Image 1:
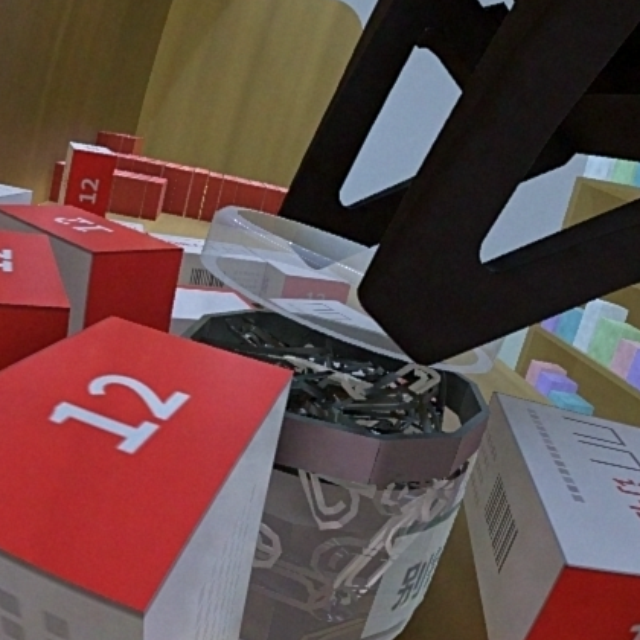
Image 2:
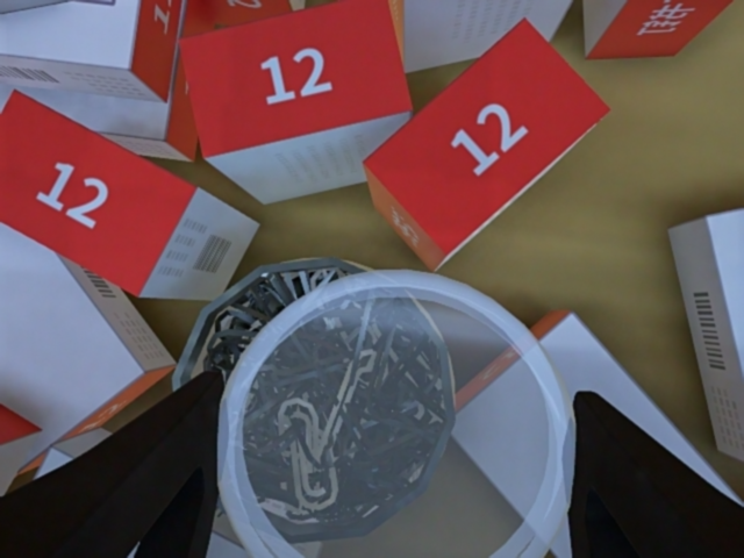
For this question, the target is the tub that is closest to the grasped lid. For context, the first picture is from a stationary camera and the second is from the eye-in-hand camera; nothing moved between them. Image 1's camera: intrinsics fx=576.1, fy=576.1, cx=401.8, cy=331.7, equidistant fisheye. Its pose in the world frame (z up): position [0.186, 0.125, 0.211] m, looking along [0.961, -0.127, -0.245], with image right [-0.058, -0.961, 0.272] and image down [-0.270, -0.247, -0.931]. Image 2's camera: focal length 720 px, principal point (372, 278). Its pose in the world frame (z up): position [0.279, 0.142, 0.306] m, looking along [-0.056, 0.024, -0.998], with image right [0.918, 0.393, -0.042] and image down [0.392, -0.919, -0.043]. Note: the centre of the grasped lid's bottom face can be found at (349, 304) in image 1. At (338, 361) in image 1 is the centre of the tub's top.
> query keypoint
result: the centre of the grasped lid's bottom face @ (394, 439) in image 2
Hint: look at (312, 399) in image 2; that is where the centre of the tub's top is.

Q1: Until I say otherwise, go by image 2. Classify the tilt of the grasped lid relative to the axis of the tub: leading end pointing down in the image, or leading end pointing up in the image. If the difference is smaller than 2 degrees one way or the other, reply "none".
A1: up
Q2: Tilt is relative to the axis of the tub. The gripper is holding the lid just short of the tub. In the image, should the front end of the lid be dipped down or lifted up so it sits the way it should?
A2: down
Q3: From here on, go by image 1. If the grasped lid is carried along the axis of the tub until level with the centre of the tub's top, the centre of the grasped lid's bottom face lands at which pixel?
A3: (341, 334)
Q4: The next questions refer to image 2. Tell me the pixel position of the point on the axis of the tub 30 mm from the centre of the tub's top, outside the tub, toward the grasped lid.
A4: (283, 427)
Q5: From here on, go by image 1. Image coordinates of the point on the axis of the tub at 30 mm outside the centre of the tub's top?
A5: (390, 172)
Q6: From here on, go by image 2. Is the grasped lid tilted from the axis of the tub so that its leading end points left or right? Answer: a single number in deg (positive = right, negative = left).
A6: 0
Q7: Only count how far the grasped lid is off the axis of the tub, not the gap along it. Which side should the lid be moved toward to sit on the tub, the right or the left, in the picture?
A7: left
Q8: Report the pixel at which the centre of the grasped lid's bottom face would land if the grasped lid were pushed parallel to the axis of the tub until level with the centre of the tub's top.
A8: (395, 433)
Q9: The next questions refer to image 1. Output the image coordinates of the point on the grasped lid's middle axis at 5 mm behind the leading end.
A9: (359, 278)
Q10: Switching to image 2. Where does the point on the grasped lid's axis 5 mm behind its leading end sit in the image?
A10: (394, 449)
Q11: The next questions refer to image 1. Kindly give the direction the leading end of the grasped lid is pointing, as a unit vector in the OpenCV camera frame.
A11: [-0.37, 0.91, 0.18]
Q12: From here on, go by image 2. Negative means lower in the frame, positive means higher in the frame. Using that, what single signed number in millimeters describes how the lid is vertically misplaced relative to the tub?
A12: -5.7 mm
